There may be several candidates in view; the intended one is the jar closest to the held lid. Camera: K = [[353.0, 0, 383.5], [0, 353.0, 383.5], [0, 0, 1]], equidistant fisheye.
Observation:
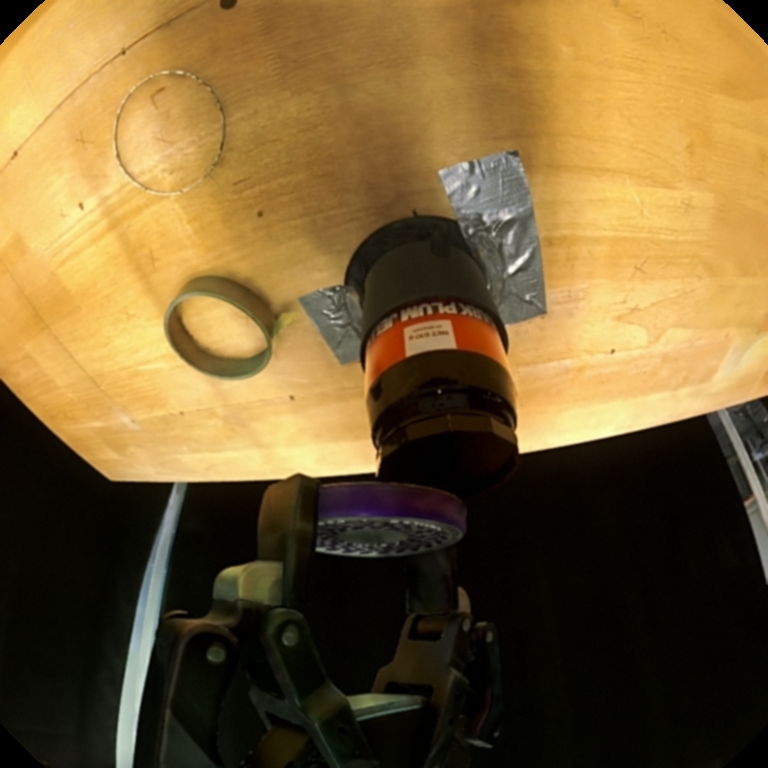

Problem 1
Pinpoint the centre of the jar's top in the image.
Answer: [449, 472]

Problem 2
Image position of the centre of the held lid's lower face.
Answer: [372, 516]

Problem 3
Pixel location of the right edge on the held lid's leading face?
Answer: [465, 511]

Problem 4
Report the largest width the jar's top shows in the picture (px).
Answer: 146

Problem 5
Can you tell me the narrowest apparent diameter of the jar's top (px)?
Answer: 69

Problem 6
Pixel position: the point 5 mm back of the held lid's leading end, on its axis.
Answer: [371, 529]

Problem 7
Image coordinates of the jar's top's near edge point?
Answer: [455, 430]

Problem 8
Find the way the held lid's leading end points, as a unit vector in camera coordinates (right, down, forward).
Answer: [-0.01, -0.79, 0.62]

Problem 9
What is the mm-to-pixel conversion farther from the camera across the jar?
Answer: 1.2

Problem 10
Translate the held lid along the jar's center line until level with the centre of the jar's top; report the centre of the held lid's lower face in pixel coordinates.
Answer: [373, 465]

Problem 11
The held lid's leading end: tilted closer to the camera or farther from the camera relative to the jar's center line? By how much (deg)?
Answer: 5° closer

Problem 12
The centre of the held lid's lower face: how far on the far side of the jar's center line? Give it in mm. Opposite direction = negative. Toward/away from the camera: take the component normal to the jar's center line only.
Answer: -9
